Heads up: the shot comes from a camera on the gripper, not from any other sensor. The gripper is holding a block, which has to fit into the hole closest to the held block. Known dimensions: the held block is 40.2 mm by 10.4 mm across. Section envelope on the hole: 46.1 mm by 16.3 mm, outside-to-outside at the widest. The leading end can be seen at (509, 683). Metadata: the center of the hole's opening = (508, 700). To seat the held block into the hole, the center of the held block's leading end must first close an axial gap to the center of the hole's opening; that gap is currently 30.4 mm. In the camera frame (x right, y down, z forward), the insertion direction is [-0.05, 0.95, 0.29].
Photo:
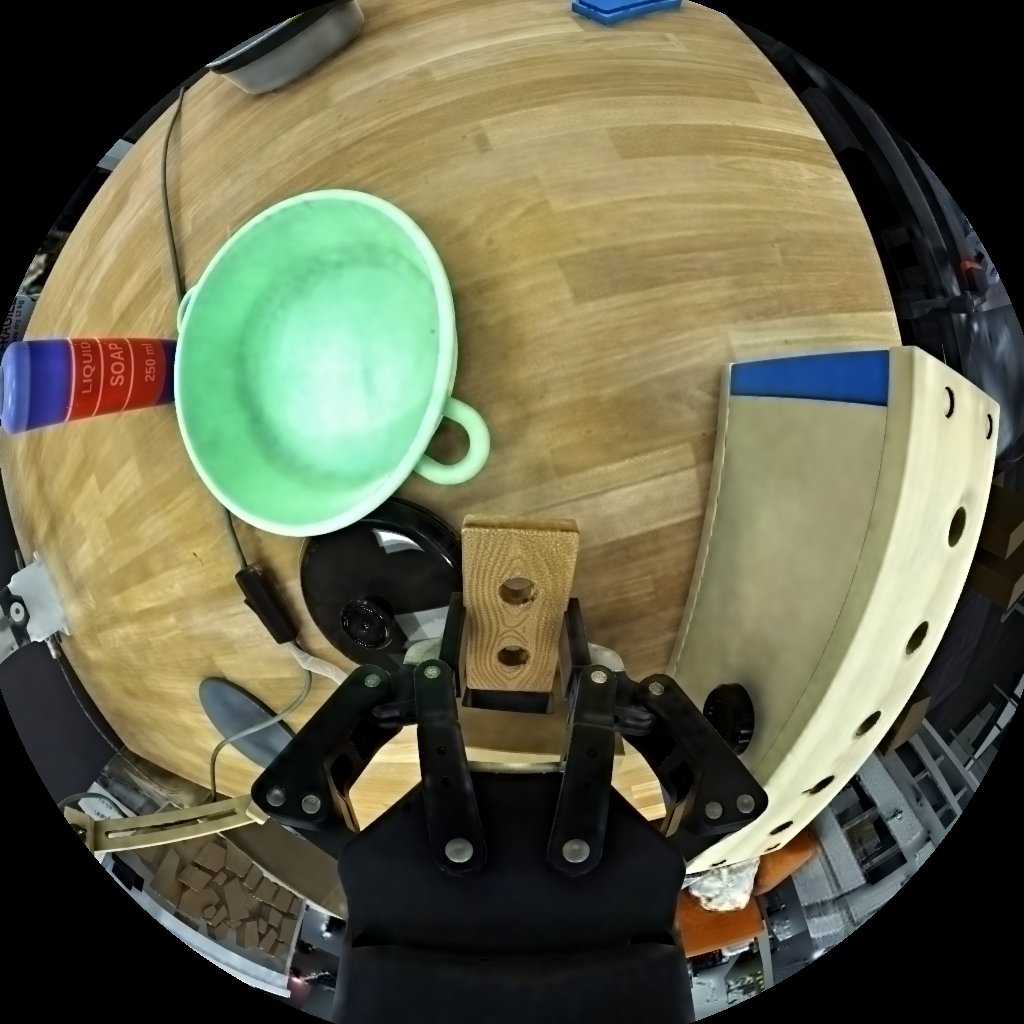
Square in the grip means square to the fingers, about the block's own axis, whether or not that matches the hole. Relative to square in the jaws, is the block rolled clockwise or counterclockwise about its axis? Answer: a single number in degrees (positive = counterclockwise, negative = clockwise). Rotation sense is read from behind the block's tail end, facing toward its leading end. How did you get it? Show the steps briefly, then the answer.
Across its leading end, its midline runs from (468, 681) to (550, 683)
Square in the fingers, that would run from (468, 681) to (550, 683)
So it's rolled about 0°
Answer: 0
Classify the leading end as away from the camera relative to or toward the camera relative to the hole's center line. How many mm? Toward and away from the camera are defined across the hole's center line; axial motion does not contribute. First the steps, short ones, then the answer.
Leading end at (509, 683), hole at (508, 700)
Gap along the axis ≈ 30.4 mm
Pushed straight in, it lands at (506, 722)
Its miss has a component of 22.5 px toward the camera
Scale that way ≈ 1.28 px/mm
Offset = 22.5 / 1.28 = 17.6 mm
Answer: Toward, 17.6 mm
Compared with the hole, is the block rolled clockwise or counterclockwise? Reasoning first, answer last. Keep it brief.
Across its leading end, its midline runs from (468, 681) to (550, 683)
Matched to the hole, that would run from (468, 678) to (550, 686)
So it's rolled about 5° counterclockwise
Answer: Counterclockwise
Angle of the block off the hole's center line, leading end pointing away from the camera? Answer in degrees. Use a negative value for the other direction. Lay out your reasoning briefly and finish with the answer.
Leading end at (509, 683)
50 mm back along its center line: (515, 608)
If it were straight, that would be at (514, 596)
The difference has a component of 10.6 px toward the camera
At about 1.25 px/mm, that's 10.6 / 1.25 = 8.5 mm
Its tail end leans asin(8.5 / 50) = 10° that way, so its leading end points away from the camera
Answer: 10
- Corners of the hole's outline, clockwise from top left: (471, 686), (549, 693), (549, 713), (466, 705)
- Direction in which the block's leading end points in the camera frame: [-0.05, 0.89, 0.45]
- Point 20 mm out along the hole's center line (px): (510, 675)
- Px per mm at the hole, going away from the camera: 1.2
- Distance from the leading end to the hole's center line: 17.5 mm
